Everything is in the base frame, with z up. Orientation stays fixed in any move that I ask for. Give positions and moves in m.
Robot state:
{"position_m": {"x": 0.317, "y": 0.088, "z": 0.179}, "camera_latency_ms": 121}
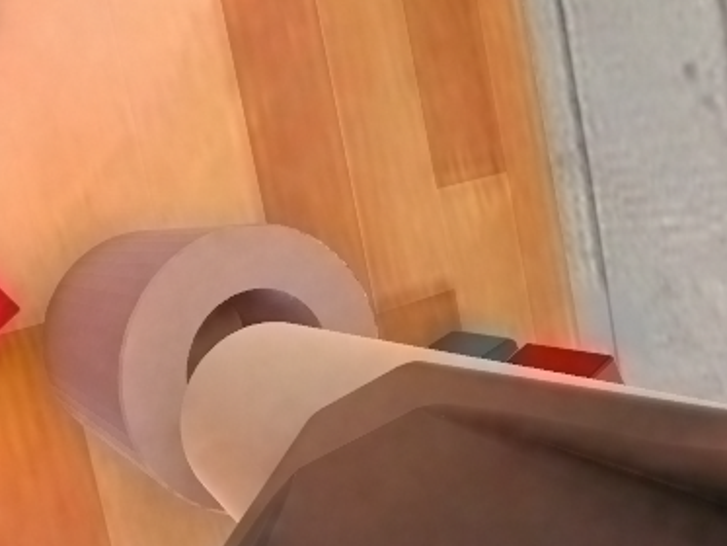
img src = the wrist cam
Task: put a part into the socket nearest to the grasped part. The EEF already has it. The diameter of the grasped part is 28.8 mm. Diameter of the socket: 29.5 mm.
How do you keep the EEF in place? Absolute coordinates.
{"x": 0.317, "y": 0.088, "z": 0.179}

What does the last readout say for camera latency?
121 ms
